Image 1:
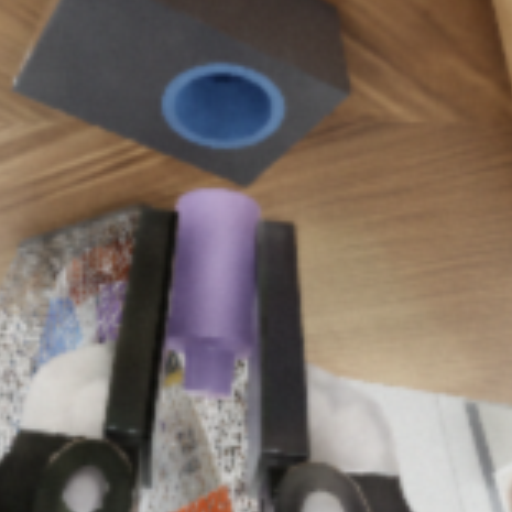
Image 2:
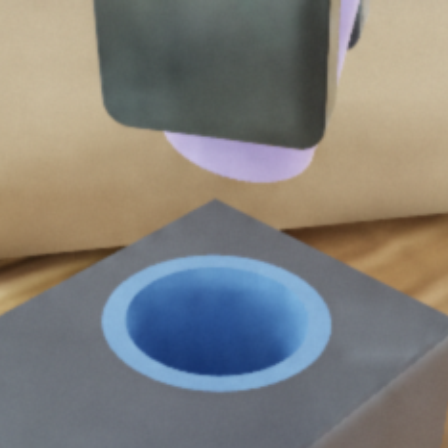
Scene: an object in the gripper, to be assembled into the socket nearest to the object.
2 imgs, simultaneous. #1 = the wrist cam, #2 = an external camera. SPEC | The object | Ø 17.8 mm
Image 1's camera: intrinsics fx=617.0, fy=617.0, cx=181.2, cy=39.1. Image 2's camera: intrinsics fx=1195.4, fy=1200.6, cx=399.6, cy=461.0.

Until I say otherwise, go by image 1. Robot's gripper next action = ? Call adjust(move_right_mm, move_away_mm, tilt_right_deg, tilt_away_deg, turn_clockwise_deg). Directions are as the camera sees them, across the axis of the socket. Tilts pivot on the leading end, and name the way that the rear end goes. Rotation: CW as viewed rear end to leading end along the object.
adjust(0.0, -2.0, 1, -11, 0)
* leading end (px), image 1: [218, 206]
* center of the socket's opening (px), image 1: [222, 108]
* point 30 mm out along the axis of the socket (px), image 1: [217, 225]
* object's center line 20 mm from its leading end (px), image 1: [212, 311]
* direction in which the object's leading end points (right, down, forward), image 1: [0.10, -0.78, 0.62]
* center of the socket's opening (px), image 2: [218, 318]
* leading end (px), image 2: [237, 138]
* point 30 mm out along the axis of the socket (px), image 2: [219, 87]
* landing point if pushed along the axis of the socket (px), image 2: [234, 320]
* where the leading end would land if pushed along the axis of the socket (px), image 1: [222, 114]
